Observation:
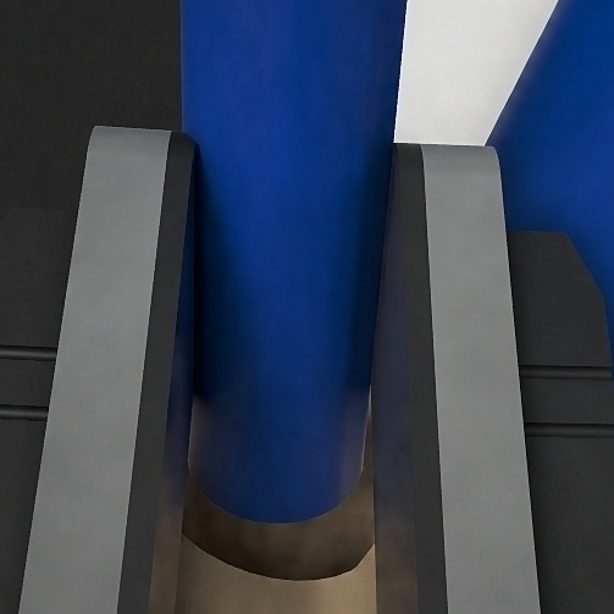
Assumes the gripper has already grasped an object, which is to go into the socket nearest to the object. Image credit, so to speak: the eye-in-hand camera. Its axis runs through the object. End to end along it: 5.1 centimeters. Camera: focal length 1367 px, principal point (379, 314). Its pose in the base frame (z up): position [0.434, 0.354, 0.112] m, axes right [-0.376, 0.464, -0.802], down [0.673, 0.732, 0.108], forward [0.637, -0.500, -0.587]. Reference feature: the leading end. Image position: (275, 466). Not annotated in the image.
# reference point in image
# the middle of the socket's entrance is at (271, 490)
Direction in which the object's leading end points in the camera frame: [-0.07, 0.78, 0.62]
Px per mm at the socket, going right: 12.0
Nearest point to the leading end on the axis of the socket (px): (280, 466)
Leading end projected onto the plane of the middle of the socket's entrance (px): (267, 489)

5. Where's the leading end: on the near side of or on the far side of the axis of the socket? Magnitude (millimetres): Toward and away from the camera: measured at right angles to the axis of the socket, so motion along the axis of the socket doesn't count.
0.1 mm to the near side

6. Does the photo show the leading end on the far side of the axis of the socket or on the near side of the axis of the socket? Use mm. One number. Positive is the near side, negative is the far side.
0.1

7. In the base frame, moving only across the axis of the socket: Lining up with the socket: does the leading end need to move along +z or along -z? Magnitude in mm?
0.4 mm -z

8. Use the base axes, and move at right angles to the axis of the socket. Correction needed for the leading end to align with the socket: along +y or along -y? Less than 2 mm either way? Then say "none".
none

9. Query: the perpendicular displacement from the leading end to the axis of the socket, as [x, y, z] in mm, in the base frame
[0.0, 0.2, -0.4]

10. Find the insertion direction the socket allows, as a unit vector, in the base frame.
[0.99, 0.16, 0.00]

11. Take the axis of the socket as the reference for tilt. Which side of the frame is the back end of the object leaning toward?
Left

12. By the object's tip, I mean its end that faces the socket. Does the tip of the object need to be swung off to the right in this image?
No.

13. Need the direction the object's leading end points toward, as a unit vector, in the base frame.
[0.95, 0.23, -0.22]

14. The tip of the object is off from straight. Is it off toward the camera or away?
away

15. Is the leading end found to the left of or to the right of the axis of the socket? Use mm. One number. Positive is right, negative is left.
-0.4
